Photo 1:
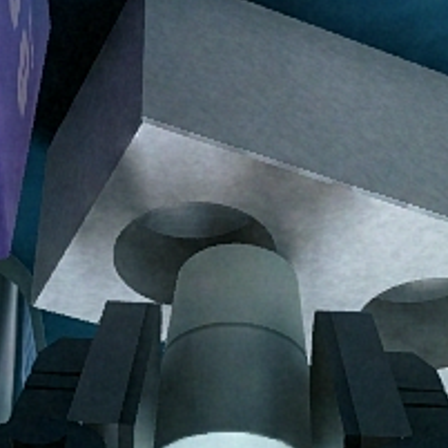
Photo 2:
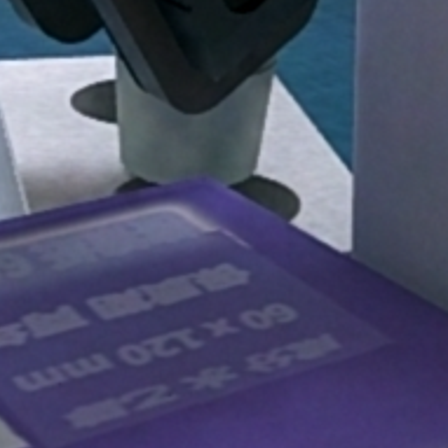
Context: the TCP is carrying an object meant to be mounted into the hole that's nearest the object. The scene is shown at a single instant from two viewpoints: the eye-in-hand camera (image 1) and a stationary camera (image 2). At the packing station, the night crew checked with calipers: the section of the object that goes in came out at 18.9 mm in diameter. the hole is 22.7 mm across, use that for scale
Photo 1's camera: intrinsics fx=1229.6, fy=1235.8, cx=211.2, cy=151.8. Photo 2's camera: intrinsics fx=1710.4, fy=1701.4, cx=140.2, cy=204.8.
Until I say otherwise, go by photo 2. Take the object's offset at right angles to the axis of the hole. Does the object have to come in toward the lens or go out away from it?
in
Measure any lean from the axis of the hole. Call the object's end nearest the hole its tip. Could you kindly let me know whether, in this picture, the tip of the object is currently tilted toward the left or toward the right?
The tip is tilted toward the left.
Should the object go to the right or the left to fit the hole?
It should go to the right.
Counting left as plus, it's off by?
2 mm
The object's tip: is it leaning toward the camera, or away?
away
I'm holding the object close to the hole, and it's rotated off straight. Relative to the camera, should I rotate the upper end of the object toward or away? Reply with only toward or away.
away
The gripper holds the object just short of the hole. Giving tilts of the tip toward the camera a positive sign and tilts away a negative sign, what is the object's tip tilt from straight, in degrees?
-2.2°
